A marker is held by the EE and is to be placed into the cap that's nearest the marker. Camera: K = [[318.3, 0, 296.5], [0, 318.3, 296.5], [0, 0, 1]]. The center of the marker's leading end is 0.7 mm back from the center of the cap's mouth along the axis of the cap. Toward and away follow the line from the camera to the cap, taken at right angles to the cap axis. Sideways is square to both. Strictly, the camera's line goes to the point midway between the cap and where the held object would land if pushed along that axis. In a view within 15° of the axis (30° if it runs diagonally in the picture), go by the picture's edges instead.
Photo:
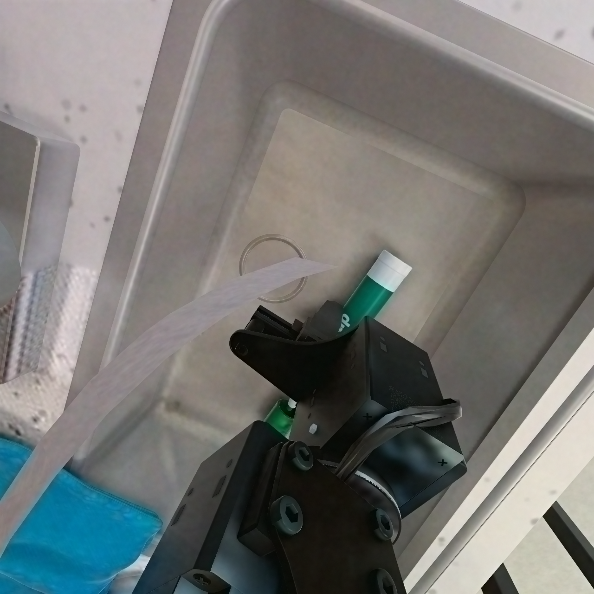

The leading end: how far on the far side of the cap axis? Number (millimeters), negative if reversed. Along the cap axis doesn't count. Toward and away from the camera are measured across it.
-2
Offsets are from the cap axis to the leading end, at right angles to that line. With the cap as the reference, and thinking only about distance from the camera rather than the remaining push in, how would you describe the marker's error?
Closer to the camera than the target
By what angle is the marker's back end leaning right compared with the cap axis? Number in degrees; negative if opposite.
0
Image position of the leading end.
[288, 409]
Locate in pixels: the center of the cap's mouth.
[289, 408]
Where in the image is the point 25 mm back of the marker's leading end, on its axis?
[309, 379]
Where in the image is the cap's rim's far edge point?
[292, 403]
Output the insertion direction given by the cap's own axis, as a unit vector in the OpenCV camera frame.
[-0.52, 0.81, 0.27]
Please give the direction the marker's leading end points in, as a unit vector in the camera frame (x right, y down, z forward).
[-0.52, 0.81, 0.27]
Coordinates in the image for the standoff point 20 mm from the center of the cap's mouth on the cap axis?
[306, 385]
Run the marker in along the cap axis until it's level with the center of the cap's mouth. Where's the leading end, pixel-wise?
[287, 410]
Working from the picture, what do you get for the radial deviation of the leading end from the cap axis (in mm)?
2
